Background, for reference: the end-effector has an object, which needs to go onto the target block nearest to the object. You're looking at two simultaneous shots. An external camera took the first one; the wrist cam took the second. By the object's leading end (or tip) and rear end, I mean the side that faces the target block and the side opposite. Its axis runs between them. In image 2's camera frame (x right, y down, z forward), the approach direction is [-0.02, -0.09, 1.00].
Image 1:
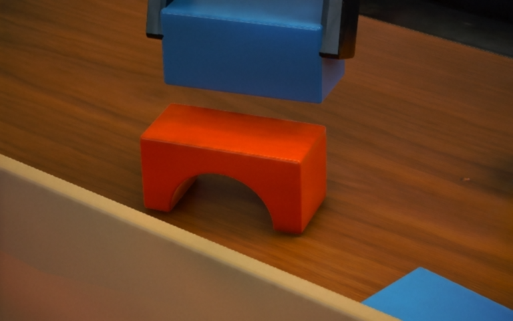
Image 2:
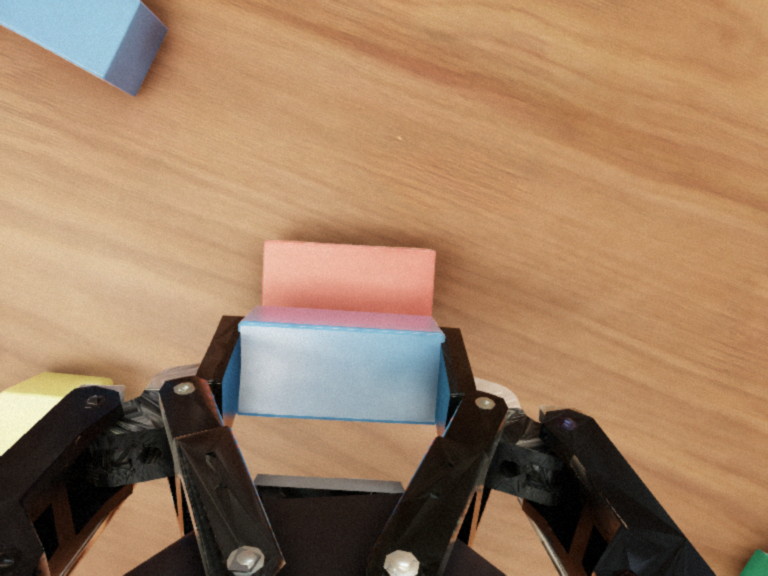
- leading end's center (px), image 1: [254, 80]
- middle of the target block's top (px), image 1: [233, 130]
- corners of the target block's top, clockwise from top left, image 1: [170, 101], [327, 124], [301, 161], [138, 136]
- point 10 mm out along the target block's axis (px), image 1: [232, 105]
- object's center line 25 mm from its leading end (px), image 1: [252, 15]
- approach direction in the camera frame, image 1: [0.01, 0.88, 0.47]
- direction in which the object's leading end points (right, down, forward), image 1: [0.03, 0.90, 0.44]
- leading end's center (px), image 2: [342, 351]
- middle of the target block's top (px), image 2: [347, 286]
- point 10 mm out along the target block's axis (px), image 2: [346, 289]
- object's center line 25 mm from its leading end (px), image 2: [340, 370]
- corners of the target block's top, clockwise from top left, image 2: [262, 240], [435, 249], [430, 332], [259, 324]
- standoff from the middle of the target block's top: 10.3 mm
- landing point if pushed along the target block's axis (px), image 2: [343, 345]
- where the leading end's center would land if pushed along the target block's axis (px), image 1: [255, 105]
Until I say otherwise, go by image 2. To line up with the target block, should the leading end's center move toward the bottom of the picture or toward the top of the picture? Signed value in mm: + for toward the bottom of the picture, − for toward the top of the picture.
-20.7
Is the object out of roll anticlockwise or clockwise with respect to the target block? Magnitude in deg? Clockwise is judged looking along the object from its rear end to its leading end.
clockwise, 0.9°
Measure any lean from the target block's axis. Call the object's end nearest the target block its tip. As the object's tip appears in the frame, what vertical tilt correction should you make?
Tip tilted down
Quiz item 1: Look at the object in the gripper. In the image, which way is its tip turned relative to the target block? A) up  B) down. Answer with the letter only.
A
